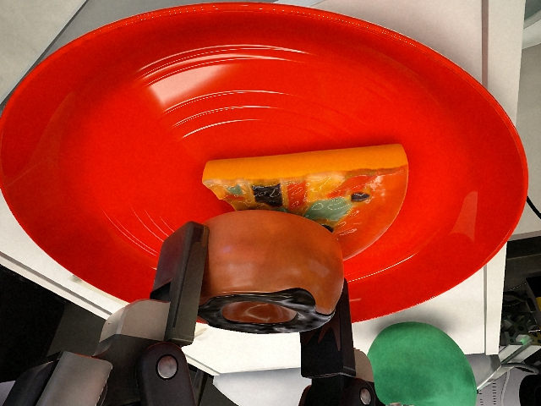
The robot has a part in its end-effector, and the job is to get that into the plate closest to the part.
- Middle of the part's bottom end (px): [261, 249]
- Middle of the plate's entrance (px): [261, 243]
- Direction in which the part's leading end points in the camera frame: [0.04, -0.84, 0.55]
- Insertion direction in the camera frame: [0.05, -0.78, 0.63]
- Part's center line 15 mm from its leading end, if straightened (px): [259, 285]
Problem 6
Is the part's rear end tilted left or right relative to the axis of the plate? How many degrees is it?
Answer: 1° right
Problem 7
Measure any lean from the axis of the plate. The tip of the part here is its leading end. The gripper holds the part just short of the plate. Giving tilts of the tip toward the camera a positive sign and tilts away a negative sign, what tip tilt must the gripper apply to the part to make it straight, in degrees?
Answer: -6°
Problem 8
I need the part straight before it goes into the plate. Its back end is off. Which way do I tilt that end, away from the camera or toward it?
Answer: Toward the camera.
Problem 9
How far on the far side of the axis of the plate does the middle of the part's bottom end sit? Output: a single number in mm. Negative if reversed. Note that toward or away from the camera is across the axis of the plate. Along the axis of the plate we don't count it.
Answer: -1.9
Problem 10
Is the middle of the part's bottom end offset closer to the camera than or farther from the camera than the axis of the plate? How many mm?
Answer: 1.9 mm closer
